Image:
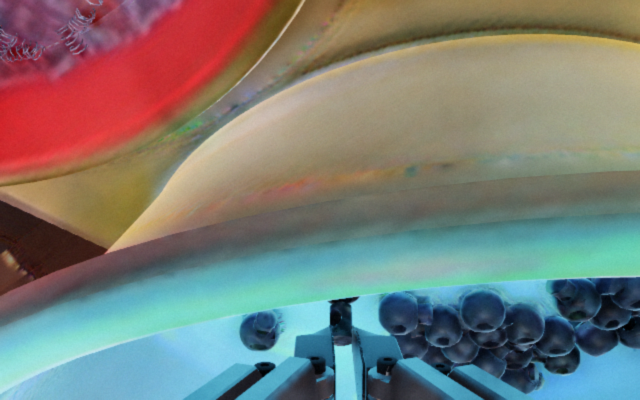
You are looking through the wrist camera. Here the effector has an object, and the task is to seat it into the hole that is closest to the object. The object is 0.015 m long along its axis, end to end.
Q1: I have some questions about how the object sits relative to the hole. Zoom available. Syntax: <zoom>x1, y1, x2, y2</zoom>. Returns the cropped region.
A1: <zoom>280, 270, 380, 370</zoom>
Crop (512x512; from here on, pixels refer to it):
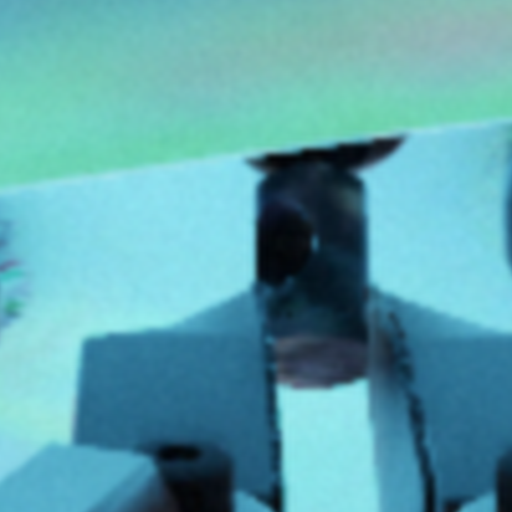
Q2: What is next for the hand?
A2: It's lined up and straight, so slide it straight in.
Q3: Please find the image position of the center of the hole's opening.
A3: (313, 144)
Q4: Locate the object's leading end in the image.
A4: (310, 165)
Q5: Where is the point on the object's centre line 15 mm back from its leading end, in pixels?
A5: (314, 358)
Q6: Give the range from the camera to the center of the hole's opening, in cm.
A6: 23.7 cm
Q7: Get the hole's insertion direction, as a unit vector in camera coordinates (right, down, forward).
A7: [0.01, -0.80, 0.60]
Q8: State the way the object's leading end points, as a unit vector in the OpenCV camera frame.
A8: [0.00, -0.80, 0.59]
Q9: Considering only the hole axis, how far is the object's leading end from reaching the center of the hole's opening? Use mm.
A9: 1.6 mm
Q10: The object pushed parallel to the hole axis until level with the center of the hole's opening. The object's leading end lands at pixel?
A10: (309, 144)
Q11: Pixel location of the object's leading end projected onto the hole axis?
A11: (313, 164)
